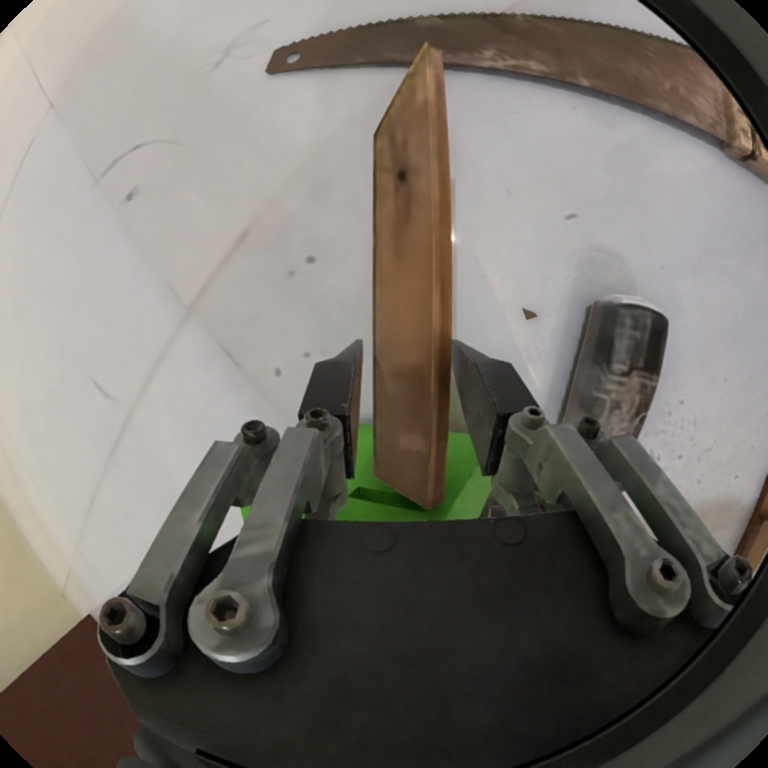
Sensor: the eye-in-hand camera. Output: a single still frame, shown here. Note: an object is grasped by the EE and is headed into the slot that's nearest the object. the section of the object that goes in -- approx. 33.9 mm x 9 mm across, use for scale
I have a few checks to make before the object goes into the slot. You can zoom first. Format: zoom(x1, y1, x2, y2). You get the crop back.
zoom(190, 200, 570, 580)
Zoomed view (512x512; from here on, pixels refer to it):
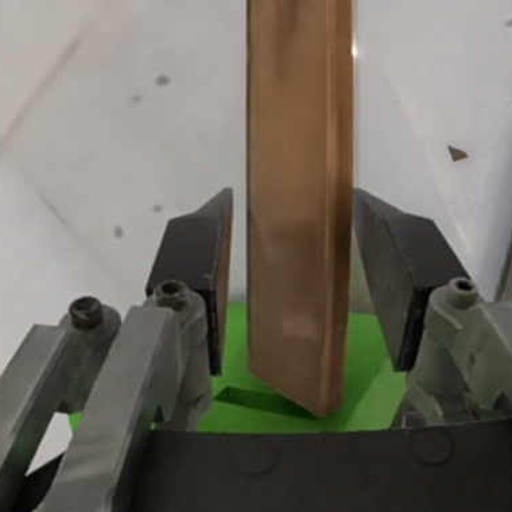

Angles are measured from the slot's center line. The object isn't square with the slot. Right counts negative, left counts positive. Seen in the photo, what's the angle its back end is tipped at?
-4°

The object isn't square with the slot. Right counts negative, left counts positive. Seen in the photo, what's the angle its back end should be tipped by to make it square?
4°

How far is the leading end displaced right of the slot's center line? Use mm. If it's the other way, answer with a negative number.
7.2

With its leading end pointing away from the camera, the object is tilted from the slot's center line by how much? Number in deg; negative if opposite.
-1

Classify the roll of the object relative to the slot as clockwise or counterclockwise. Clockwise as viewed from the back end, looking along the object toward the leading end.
clockwise

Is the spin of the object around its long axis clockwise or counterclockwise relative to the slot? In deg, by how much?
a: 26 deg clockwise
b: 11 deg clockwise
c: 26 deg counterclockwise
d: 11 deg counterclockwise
a

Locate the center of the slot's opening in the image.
(268, 402)

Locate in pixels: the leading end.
(291, 391)

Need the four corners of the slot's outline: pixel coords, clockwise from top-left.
(211, 399), (227, 385), (328, 404), (316, 421)

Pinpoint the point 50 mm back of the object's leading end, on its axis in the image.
(295, 224)

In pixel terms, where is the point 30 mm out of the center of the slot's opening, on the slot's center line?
(262, 309)

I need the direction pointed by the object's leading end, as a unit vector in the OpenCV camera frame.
[0.00, 0.98, 0.18]

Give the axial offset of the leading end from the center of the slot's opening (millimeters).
3.7 mm

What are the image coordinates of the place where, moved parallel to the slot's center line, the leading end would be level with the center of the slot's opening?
(292, 401)
